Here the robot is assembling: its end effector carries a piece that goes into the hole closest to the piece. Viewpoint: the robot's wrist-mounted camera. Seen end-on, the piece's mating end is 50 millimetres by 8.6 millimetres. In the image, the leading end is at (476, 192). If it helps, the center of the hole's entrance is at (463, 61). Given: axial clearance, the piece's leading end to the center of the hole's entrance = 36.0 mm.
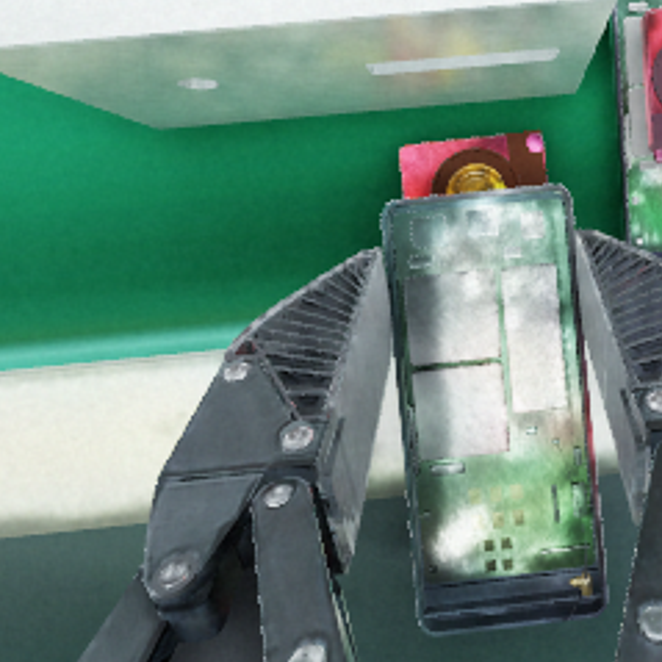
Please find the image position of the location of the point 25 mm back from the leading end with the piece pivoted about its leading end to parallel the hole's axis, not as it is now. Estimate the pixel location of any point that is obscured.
(484, 287)

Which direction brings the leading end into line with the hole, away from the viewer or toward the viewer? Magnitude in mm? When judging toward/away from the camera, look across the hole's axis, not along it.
Hard to tell from this view: probably between 5.0 mm toward and 6.0 mm away. I'd look again from closer, or from another side.

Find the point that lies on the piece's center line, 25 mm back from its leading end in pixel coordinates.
(485, 286)

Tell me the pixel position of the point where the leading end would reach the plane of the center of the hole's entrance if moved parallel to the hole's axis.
(463, 57)

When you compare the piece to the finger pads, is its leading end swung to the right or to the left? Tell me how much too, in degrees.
0°

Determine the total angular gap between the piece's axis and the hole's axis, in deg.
1°
